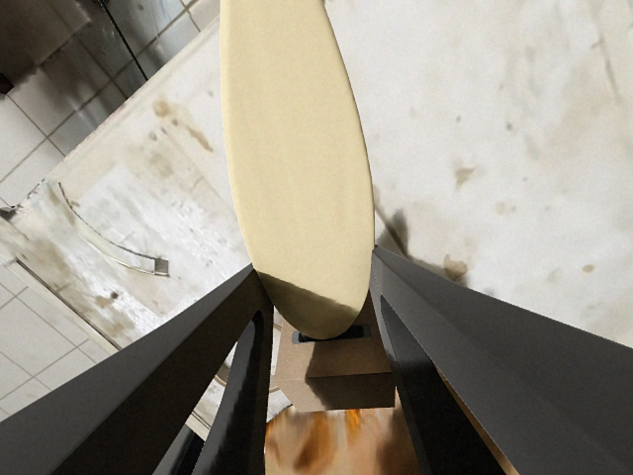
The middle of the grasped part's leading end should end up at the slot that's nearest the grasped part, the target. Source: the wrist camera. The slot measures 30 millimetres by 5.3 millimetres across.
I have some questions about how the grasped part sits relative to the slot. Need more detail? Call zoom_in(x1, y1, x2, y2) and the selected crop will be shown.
zoom_in(180, 80, 520, 420)
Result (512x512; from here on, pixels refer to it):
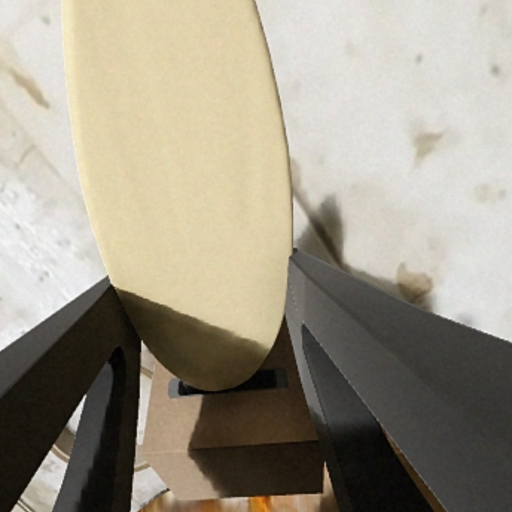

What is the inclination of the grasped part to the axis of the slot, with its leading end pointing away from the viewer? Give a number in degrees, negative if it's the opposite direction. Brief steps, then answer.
If it were straight, the grasped part would be seen about 30° from end-on
It's seen about 23° from end-on
Its back end leans 30 - 23 = 7° toward the viewer, so its leading end points away from the viewer
=> 7

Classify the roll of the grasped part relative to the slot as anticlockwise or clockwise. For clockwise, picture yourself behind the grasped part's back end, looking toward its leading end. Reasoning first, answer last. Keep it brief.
Across its leading end, its midline runs from (205, 387) to (241, 380)
Matched to the slot, that would run from (205, 384) to (242, 383)
So it's rolled about 9° anticlockwise
=> anticlockwise

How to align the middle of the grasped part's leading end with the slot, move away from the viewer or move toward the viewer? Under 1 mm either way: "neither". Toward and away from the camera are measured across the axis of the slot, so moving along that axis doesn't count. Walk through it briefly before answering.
Leading end at (223, 384), slot at (226, 383)
Gap along the axis ≈ 6.0 mm
Pushed straight in, it lands at (227, 394)
Its miss has a component of 11.2 px toward the viewer
Scale that way ≈ 3.25 px/mm
Offset = 11.2 / 3.25 = 3.4 mm
=> away

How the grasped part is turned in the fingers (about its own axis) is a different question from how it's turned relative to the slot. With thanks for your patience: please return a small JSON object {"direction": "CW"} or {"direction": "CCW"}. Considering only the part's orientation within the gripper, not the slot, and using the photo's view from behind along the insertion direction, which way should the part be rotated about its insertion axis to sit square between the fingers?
{"direction": "CW"}

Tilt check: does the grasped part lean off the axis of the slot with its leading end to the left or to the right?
left
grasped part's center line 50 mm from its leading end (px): (203, 265)
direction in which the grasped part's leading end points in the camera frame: [0.11, 0.72, 0.68]
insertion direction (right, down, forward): [0.20, 0.77, 0.60]
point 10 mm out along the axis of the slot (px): (220, 364)
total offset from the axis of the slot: 3.6 mm
